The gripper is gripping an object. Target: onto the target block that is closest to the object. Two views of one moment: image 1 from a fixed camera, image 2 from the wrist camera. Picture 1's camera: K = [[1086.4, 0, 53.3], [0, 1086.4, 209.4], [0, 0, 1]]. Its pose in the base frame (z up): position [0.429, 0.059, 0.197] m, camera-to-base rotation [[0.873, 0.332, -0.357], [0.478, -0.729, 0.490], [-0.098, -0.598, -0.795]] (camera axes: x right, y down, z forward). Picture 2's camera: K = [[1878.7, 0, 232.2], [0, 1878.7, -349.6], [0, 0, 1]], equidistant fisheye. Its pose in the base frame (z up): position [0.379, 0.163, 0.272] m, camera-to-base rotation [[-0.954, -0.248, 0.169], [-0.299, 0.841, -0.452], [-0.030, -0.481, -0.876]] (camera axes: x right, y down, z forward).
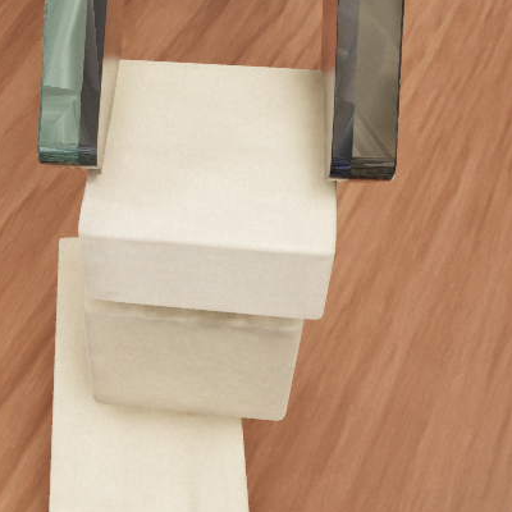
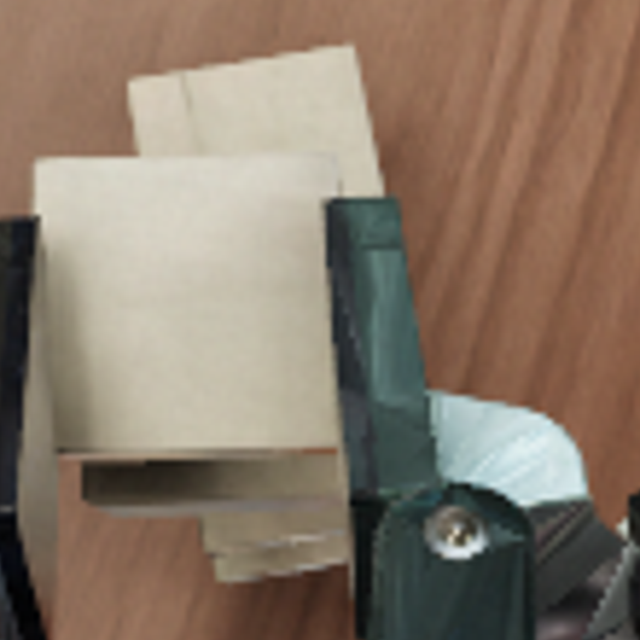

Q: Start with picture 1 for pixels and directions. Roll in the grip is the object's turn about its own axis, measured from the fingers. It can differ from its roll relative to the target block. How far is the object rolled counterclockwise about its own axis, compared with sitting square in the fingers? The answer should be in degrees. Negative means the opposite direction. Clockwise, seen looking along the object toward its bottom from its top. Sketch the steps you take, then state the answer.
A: Across its bottom, its midline runs from (99, 210) to (325, 228)
Square in the fingers, that would run from (99, 213) to (325, 225)
So it's rolled about 2° clockwise
Final answer: -2
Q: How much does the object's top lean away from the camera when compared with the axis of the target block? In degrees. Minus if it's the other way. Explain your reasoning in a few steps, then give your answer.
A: Bottom at (210, 219)
10 mm back along its center line: (212, 171)
If it were straight, that would be at (212, 172)
The difference has a component of 1.0 px away from the camera
At about 6.2 px/mm, that's 1.0 / 6.2 = 0.2 mm
Its top leans asin(0.2 / 10) = 1° that way, so its bottom points towards the camera
Final answer: 1
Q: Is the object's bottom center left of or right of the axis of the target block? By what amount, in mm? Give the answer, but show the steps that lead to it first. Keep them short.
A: Bottom at (210, 219), target block at (198, 224)
Gap along the axis ≈ 6.0 mm
Pushed straight on, it lands at (209, 245)
Its miss has a component of 11.6 px right
Scale that way ≈ 7.28 px/mm
Offset = 11.6 / 7.28 = 1.6 mm
Final answer: 1.6 mm right
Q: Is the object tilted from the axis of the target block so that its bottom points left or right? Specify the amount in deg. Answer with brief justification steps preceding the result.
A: Bottom at (210, 219)
10 mm back along its center line: (212, 171)
If it were straight, that would be at (212, 172)
The difference has a component of 0.3 px right
At about 8.02 px/mm, that's 0.3 / 8.02 = 0.0 mm
Its top leans asin(0.0 / 10) = 0° that way
Final answer: 0 degrees
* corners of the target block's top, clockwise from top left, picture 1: (107, 135), (308, 146), (304, 328), (78, 309)
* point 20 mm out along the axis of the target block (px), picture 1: (200, 130)
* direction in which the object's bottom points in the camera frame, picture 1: [0.09, 0.61, 0.79]
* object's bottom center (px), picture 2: (196, 319)
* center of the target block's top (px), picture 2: (217, 358)
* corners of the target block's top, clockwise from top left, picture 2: (73, 223), (350, 210), (367, 494), (80, 506)
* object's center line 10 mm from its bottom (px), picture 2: (191, 306)
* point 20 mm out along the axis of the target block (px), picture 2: (209, 332)
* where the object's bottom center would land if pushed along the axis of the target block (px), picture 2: (199, 328)
